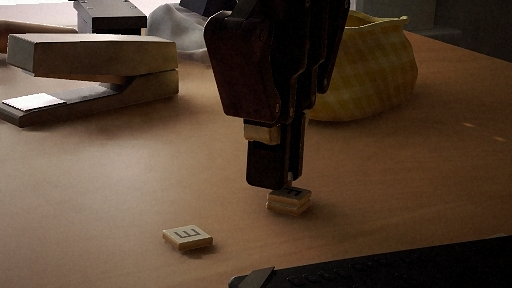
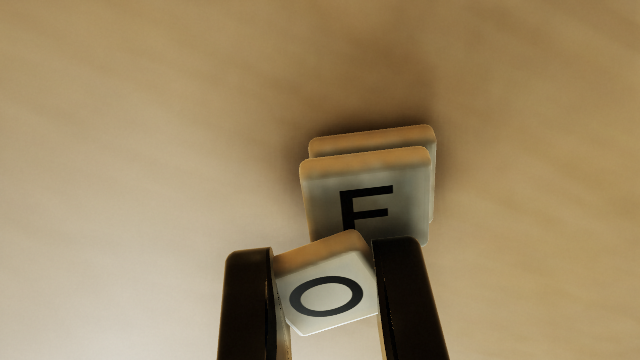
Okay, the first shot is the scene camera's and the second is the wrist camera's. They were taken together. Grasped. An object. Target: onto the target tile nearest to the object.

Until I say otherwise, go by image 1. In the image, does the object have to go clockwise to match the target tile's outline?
Yes.
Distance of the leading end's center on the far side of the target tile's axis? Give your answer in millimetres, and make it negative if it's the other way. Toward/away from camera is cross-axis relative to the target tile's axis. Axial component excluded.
+12
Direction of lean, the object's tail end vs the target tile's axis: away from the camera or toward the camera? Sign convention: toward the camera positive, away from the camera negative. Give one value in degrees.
-1
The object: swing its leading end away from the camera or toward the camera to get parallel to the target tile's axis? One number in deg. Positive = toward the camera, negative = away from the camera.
-1
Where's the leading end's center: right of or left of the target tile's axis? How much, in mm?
8 mm left
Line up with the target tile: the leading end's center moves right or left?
right
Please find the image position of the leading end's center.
[275, 181]
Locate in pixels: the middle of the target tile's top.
[289, 191]
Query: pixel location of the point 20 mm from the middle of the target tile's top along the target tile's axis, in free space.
[292, 156]
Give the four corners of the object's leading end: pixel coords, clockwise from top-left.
[259, 175], [293, 176], [291, 187], [256, 186]
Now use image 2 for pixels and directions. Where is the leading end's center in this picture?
[325, 276]
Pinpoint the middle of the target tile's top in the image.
[368, 215]
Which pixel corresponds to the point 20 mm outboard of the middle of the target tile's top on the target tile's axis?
[390, 330]
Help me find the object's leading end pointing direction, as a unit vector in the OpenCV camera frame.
[-0.06, -0.70, 0.72]
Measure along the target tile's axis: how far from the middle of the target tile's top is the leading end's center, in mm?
1 mm
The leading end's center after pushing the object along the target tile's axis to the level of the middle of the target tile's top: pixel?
[324, 271]
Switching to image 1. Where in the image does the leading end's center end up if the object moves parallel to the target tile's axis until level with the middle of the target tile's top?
[275, 183]
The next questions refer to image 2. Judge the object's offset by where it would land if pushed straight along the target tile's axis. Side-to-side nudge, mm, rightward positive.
8 mm
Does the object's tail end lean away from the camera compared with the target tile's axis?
yes
